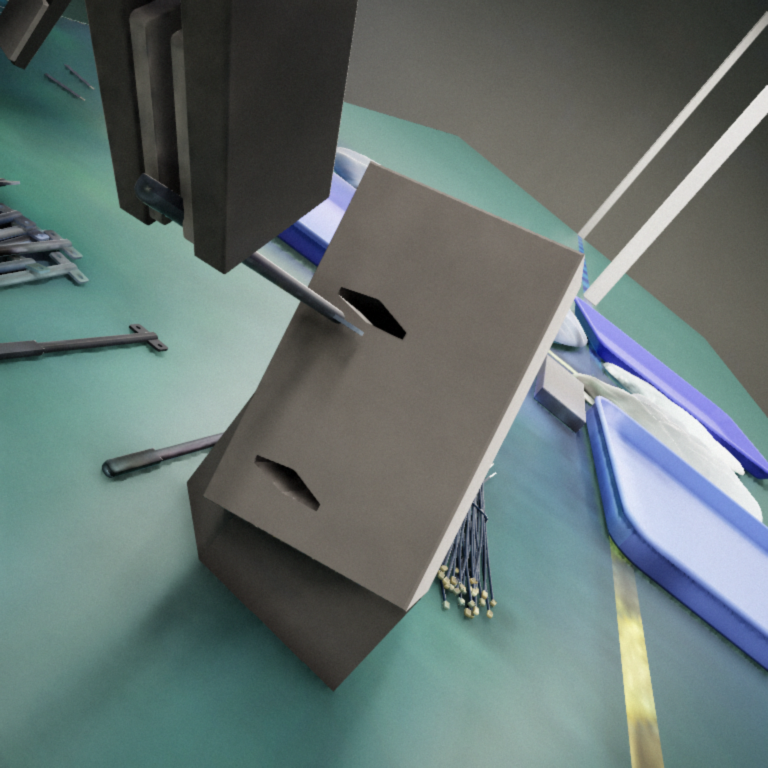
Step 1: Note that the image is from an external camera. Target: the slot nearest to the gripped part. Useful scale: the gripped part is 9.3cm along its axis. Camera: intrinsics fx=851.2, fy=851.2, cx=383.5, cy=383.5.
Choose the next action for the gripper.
Swing the gripped part's back end 3 degrees to the right and 2 degrees toward the bottom of the picture, pivoting on its leading end. Move the gripped part 0.9 cm to the right and 0.1 cm toward the top of the picture. Then push it straight in.
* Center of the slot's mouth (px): x=372, y=311
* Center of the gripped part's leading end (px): x=336, y=316
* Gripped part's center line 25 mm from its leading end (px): x=303, y=293
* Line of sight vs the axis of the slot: 16 degrees
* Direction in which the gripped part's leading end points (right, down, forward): [0.26, 0.13, 0.96]
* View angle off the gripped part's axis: 22 degrees
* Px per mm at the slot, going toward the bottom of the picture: 3.8
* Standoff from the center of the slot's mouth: 0.2 cm
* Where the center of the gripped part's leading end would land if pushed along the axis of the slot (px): x=339, y=318
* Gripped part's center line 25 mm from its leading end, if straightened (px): x=309, y=297
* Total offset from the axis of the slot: 0.9 cm
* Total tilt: 4 degrees
